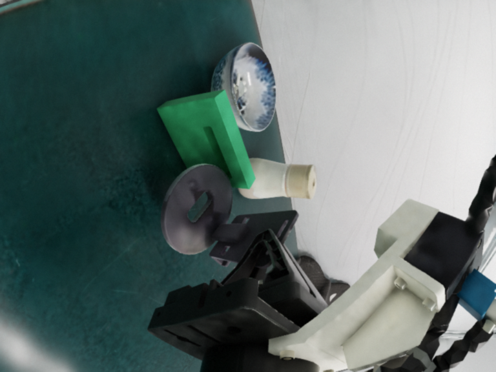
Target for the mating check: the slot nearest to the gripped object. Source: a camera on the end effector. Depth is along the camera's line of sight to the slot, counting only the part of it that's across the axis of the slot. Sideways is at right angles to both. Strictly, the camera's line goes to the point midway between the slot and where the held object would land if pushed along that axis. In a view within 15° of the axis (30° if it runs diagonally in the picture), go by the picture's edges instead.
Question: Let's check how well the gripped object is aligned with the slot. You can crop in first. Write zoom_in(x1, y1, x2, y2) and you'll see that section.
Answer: zoom_in(140, 120, 320, 300)
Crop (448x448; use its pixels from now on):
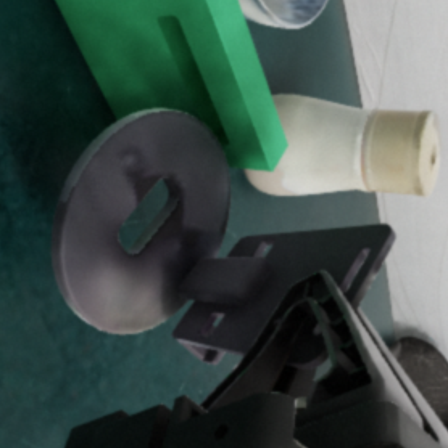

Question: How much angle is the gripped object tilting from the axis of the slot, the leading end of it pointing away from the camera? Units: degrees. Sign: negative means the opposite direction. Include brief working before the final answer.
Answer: Leading end at (217, 145)
50 mm back along its center line: (142, 236)
If it were straight, that would be at (153, 236)
The difference has a component of 8.0 px farther from the camera
At about 1.16 px/mm, that's 8.0 / 1.16 = 6.9 mm
Its back end leans asin(6.9 / 50) = 8° that way, so its leading end points closer to the camera
=> -8

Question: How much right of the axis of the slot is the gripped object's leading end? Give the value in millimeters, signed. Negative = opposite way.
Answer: 21.4

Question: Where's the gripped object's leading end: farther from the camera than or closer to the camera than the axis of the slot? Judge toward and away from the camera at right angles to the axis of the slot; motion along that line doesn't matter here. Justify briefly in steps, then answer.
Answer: Leading end at (217, 145), slot at (195, 84)
Gap along the axis ≈ 3.9 mm
Pushed straight in, it lands at (221, 139)
Its miss has a component of 27.6 px farther from the camera
Scale that way ≈ 1.57 px/mm
Offset = 27.6 / 1.57 = 17.6 mm
=> farther

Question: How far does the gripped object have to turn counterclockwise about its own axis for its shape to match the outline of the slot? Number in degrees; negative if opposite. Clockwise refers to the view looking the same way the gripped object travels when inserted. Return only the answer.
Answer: 1

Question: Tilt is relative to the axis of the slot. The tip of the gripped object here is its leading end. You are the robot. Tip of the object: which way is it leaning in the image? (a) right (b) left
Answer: a

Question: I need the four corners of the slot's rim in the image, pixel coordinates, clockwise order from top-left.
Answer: (155, 16), (176, 14), (231, 145), (211, 144)

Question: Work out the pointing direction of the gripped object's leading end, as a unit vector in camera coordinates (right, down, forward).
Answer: [0.51, -0.69, 0.51]

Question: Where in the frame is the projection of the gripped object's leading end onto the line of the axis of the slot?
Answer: (190, 90)

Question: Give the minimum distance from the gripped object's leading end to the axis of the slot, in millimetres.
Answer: 27.7
